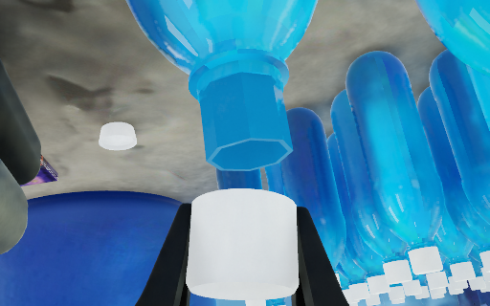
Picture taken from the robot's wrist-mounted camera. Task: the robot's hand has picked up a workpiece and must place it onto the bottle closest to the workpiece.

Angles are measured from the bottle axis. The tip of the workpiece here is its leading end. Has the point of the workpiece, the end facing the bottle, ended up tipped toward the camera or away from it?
Away from it
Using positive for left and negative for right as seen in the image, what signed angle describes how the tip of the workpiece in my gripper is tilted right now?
-8°
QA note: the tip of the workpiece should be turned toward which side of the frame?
Left
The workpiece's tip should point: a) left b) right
a
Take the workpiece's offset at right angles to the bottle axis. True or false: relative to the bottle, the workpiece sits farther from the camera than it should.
True
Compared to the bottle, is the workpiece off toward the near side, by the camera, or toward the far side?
Toward the far side, 6.5 mm.
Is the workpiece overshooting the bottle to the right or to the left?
left
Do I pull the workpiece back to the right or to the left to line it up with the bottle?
right
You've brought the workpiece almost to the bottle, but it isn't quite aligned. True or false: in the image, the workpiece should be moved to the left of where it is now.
False
